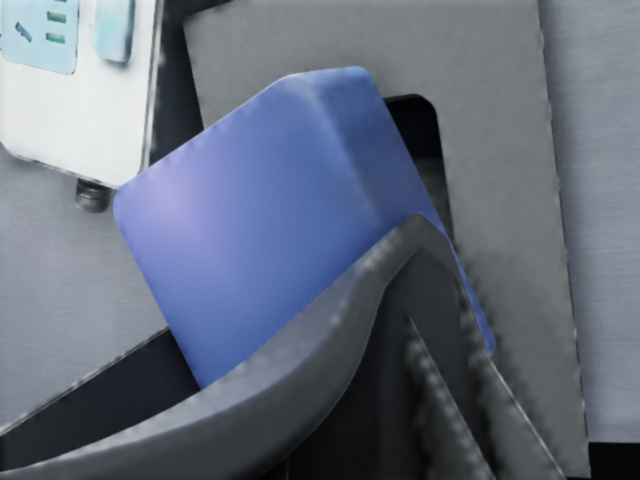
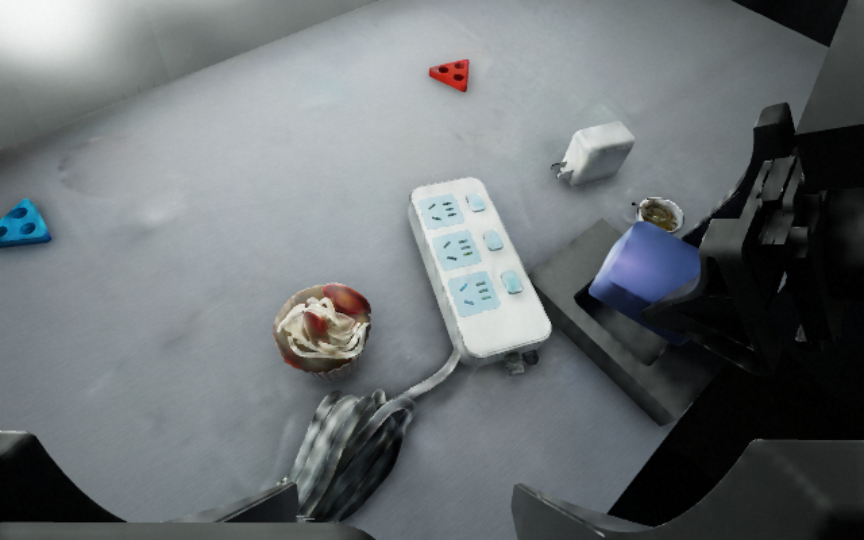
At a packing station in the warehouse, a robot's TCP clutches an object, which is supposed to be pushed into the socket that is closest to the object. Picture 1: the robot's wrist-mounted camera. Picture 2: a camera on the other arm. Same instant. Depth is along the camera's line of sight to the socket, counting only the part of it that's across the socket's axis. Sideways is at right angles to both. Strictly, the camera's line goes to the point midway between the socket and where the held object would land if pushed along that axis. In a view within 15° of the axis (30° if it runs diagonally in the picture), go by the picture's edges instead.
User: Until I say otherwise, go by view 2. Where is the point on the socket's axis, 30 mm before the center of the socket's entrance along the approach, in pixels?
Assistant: x=648, y=292
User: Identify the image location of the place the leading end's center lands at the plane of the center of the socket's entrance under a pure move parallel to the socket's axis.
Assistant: x=632, y=304
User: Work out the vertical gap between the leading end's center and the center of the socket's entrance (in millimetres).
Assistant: 23.3
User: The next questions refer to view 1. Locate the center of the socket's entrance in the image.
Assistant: x=351, y=238
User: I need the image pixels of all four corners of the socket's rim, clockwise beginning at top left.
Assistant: x=241, y=128, x=433, y=87, x=471, y=357, x=286, y=359
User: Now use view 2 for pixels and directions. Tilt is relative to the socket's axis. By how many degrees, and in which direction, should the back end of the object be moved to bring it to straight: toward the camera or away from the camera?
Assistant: 4.6°, away from the camera
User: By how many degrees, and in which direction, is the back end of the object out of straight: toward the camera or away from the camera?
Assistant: 4.6°, toward the camera
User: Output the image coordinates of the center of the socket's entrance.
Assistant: x=630, y=310
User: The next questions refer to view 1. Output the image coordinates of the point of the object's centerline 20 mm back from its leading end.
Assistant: x=300, y=272
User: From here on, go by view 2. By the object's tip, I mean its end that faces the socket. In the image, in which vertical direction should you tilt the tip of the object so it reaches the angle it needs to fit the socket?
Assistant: Down
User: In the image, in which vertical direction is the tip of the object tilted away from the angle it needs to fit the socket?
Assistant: Up
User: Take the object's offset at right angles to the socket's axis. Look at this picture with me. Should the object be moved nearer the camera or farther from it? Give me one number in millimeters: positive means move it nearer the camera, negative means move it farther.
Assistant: +5.2 mm
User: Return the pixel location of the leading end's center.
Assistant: x=645, y=291
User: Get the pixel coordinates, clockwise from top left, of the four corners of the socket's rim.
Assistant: x=570, y=297, x=615, y=259, x=691, y=323, x=647, y=369
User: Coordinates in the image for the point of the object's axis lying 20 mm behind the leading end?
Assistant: x=659, y=280
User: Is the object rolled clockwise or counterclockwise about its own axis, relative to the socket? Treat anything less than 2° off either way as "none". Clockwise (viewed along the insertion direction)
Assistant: counterclockwise
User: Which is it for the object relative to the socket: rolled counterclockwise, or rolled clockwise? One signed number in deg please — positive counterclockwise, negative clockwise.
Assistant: +16.0
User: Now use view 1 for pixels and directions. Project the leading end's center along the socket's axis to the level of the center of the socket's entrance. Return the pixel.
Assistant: x=366, y=229
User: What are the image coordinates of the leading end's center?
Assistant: x=337, y=247
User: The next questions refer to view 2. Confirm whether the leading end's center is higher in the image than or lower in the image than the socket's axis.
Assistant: higher
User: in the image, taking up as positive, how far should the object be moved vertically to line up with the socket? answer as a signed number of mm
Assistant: -2.1 mm
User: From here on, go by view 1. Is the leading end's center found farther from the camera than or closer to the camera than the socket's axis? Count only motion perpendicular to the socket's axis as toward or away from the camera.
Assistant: closer
